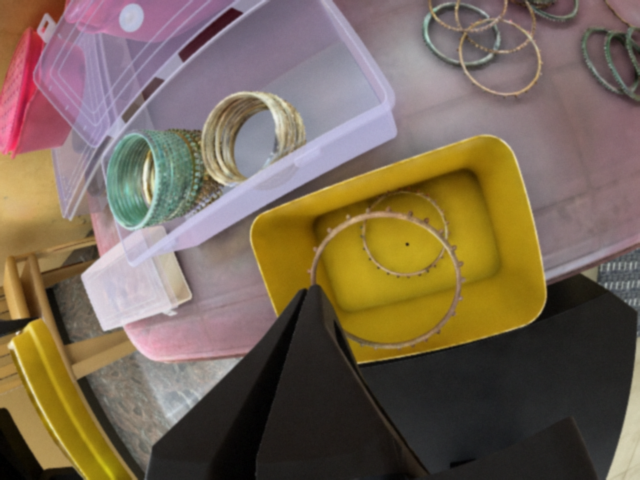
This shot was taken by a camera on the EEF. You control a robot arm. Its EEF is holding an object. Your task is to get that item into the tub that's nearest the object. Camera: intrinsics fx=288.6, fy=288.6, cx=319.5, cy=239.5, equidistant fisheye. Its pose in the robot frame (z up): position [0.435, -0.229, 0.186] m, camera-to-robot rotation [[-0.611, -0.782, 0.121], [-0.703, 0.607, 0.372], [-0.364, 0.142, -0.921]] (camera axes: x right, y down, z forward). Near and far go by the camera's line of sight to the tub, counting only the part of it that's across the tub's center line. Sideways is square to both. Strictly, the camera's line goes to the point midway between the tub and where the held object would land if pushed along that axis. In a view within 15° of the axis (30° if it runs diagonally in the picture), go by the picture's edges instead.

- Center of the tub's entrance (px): [392, 268]
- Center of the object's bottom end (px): [385, 285]
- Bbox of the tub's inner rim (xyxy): [247, 130, 546, 367]
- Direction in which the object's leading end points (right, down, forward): [0.28, -0.31, 0.91]
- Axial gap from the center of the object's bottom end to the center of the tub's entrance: 19 mm
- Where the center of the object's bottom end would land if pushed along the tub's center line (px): [391, 272]
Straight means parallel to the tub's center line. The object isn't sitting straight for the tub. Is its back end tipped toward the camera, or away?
Away
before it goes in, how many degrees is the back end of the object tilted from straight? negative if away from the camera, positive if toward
-7.1°
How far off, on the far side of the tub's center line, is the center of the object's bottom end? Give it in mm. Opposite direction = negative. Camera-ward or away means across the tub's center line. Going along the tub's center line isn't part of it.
2
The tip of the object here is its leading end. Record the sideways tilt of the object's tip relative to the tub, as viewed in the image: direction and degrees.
Left, 8.4°
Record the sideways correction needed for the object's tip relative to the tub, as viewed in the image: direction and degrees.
Right, 8.4°
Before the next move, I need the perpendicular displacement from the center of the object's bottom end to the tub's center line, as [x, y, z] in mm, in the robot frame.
[1.1, -1.4, 0.0]
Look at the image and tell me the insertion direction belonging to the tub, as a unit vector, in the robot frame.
[0.00, 0.00, -1.00]
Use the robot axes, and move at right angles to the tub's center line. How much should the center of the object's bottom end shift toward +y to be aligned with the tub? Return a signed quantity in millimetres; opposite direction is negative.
-1
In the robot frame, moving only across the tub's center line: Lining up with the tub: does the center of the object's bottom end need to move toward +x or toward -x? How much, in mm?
+x, 1 mm
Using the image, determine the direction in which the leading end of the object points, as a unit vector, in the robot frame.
[0.18, -0.05, -0.98]
